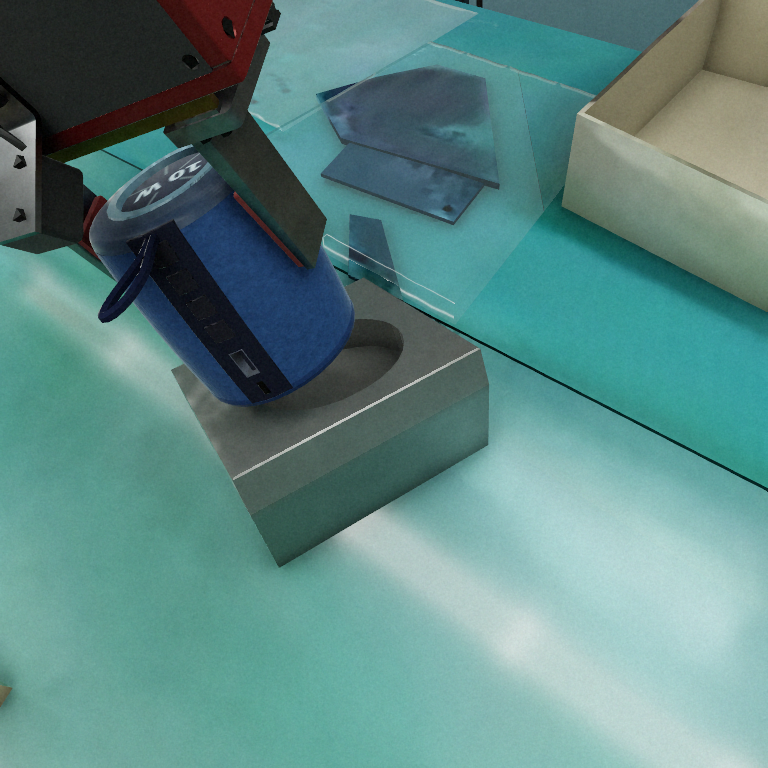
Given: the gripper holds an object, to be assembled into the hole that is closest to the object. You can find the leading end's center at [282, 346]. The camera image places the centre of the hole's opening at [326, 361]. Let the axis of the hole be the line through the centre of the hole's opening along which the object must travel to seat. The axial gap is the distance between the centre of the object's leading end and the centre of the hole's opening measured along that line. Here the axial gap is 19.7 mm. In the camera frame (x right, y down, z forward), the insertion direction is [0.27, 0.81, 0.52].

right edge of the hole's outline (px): [401, 331]
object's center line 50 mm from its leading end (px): [221, 259]
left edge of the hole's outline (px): [250, 391]
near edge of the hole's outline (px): [343, 399]
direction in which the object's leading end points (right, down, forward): [0.41, 0.68, 0.60]
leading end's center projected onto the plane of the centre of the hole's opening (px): [297, 382]

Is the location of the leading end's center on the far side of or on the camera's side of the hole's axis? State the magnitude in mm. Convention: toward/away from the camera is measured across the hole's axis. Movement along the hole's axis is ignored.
camera's side, 8.8 mm

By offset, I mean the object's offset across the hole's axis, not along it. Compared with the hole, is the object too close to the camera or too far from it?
Too close

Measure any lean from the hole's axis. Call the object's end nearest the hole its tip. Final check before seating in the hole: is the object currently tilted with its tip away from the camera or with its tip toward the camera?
It is tilted with its tip 6° away from the camera.

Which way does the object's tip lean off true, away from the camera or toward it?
Away

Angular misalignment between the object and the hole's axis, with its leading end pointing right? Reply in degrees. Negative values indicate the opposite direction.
11

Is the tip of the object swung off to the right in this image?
Yes.

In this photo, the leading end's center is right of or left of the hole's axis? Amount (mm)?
left, 16.4 mm

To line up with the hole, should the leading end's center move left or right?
right
